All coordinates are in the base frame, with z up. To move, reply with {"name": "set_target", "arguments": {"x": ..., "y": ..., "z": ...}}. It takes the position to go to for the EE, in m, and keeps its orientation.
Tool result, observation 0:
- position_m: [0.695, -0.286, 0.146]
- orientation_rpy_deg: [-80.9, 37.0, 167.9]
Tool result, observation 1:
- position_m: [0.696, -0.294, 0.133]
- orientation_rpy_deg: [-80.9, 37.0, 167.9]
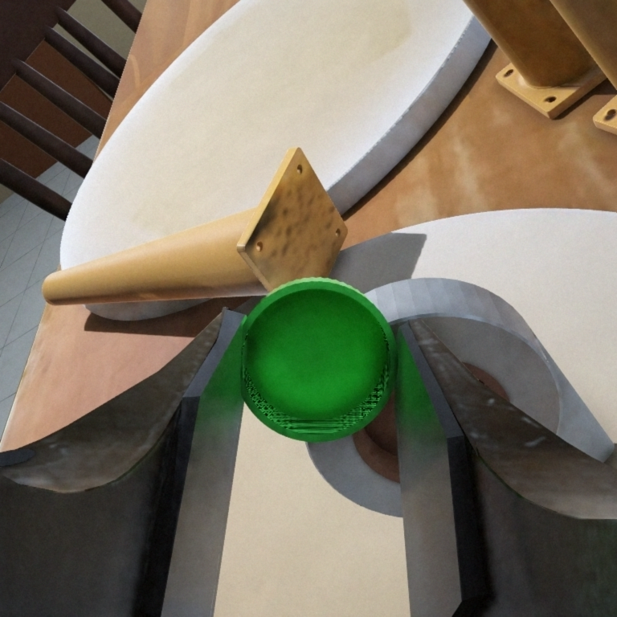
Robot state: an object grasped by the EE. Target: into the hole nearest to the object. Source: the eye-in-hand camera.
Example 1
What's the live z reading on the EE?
0.133 m
